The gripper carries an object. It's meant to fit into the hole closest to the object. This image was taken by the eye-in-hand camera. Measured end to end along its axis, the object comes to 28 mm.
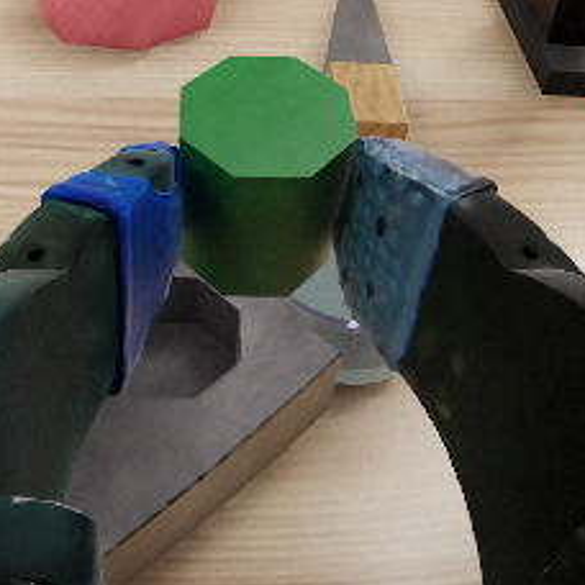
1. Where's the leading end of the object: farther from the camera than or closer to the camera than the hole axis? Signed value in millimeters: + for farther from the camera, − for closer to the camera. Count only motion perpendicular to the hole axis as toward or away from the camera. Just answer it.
-1.8

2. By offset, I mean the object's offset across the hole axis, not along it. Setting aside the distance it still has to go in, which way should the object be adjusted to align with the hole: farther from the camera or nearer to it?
Farther

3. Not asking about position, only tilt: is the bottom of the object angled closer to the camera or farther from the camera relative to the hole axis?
Farther

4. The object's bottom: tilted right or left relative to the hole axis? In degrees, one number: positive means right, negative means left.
-0.6

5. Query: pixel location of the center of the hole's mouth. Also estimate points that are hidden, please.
(164, 333)

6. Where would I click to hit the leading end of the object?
(253, 235)

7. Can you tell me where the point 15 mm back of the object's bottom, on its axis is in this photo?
(260, 174)

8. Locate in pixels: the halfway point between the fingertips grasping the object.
(258, 149)

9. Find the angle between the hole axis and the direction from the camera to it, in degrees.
36.6

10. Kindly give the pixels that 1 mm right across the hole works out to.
5.2

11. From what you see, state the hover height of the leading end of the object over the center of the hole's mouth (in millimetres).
29.8

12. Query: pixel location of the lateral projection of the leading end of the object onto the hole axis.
(161, 225)

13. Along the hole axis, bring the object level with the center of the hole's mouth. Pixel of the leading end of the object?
(243, 343)

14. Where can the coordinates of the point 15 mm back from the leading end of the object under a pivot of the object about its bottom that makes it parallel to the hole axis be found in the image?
(259, 166)
